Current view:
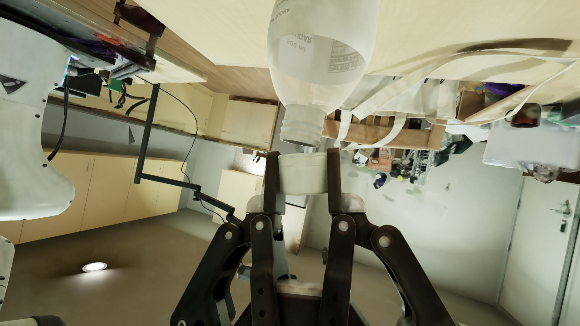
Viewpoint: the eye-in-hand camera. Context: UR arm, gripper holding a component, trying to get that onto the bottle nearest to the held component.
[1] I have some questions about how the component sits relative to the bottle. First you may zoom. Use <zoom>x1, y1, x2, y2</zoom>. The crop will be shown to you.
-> <zoom>250, 100, 360, 210</zoom>
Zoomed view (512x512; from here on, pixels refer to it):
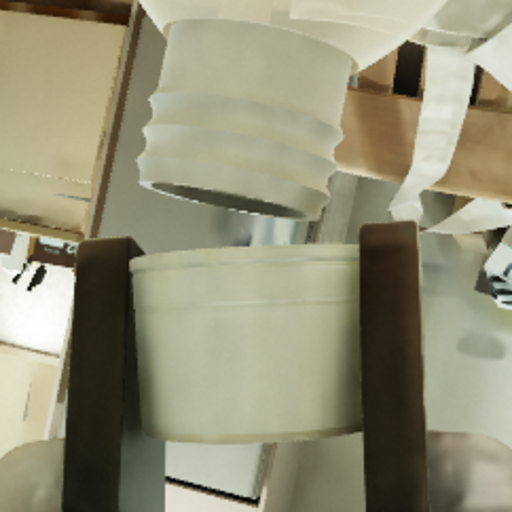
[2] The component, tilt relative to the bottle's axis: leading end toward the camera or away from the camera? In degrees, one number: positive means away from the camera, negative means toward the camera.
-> 1
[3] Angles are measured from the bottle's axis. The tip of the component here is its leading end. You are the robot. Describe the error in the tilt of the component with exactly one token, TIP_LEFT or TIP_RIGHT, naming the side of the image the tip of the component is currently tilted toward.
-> TIP_LEFT
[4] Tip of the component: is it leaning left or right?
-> Left.
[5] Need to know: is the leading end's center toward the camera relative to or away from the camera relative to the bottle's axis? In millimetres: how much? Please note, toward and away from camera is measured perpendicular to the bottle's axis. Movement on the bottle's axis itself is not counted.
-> Unclear from this view: somewhere between 10.0 mm toward and 3.0 mm away. I'd look again from closer, or from another side.
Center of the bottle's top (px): (228, 201)
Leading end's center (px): (250, 254)
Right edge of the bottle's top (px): (320, 219)
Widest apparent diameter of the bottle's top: 185 px
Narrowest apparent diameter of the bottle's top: 17 px
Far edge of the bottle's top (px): (228, 209)
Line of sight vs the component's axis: 86 degrees
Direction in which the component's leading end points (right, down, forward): [-0.05, -1.00, 0.03]
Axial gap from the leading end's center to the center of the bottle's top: 6.6 mm
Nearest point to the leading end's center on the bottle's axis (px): (219, 249)
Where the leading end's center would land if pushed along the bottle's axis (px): (260, 205)
